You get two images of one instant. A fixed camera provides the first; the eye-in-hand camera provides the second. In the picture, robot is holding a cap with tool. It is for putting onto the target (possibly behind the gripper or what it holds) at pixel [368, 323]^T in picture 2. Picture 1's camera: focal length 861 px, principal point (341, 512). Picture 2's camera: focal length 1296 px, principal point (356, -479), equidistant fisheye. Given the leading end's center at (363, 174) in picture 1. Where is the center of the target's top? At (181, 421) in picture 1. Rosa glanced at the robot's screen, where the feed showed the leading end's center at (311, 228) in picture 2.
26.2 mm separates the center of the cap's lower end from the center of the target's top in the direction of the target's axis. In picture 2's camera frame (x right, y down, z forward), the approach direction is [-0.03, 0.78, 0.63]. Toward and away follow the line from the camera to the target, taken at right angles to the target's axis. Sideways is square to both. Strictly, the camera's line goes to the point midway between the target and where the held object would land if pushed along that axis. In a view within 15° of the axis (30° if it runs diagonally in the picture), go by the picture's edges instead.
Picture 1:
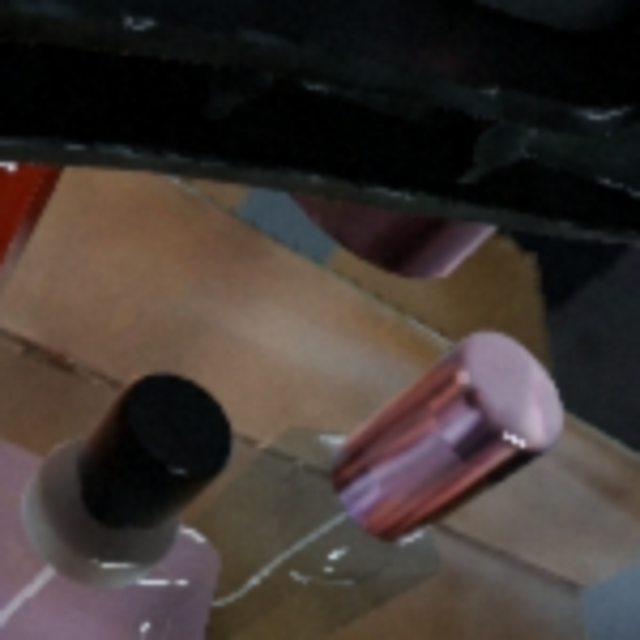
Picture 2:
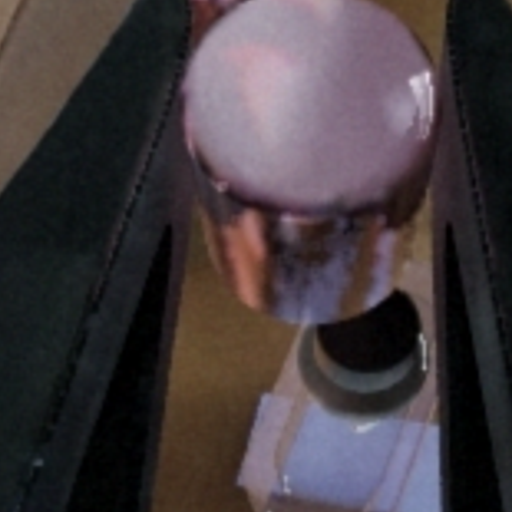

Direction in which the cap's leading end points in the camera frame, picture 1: [-0.58, 0.44, 0.69]
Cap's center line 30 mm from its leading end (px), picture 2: (310, 92)
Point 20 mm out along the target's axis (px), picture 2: (375, 269)
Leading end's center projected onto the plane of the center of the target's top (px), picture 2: (311, 306)
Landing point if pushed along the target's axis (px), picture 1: (195, 372)
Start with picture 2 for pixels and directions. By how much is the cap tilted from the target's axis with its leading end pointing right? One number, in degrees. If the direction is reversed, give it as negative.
0
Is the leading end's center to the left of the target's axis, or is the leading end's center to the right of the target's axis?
Left
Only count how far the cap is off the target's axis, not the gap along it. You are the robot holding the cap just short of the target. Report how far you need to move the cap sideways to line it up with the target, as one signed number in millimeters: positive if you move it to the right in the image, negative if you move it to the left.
+6 mm
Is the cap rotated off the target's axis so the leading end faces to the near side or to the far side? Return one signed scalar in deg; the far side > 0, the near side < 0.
0
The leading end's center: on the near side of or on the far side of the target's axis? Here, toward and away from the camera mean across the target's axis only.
Far side
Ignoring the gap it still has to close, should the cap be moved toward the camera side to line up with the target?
Yes
